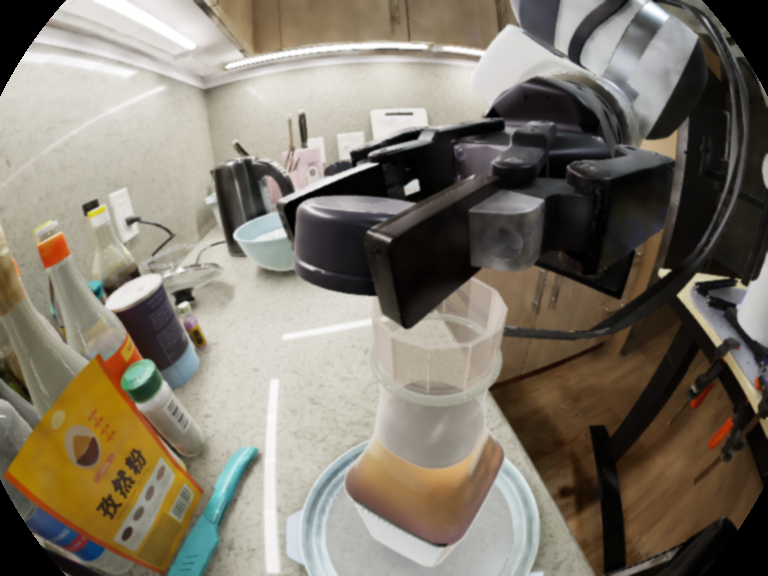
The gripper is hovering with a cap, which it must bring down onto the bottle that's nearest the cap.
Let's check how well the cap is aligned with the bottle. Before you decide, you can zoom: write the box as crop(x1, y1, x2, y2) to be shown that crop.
crop(200, 100, 580, 480)
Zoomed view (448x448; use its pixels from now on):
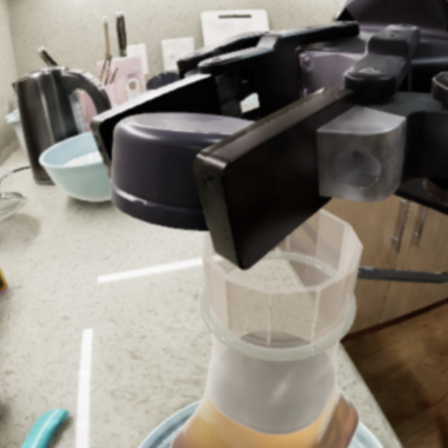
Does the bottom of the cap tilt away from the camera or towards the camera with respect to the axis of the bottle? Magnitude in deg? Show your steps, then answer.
If it were straight, the cap would be seen about 64° from end-on
It's seen about 71° from end-on
Its upper end leans 71 - 64 = 7° away from the camera, so its bottom points towards the camera
So: Towards, 7°
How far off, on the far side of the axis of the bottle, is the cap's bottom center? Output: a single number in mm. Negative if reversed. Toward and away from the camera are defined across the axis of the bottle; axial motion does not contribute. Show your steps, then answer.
Bottom at (197, 195), bottle at (282, 239)
Gap along the axis ≈ 6.4 mm
Pushed straight on, it lands at (200, 219)
Its miss has a component of 24.2 px away from the camera
Scale that way ≈ 2.26 px/mm
Offset = 24.2 / 2.26 = 10.7 mm
So: 10.7
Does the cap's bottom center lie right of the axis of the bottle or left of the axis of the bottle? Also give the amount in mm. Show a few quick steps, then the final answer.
Bottom at (197, 195), bottle at (282, 239)
Gap along the axis ≈ 6.4 mm
Pushed straight on, it lands at (200, 219)
Its miss has a component of 81.1 px left
Scale that way ≈ 4.32 px/mm
Offset = 81.1 / 4.32 = 18.8 mm
So: Left, 18.8 mm
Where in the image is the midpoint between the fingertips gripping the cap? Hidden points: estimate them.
(141, 182)
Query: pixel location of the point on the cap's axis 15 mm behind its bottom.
(202, 133)
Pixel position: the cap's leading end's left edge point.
(114, 188)
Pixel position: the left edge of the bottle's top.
(201, 243)
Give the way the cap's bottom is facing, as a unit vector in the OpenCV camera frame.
[-0.09, 0.91, 0.40]
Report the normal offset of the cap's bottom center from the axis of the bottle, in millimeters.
21.6 mm
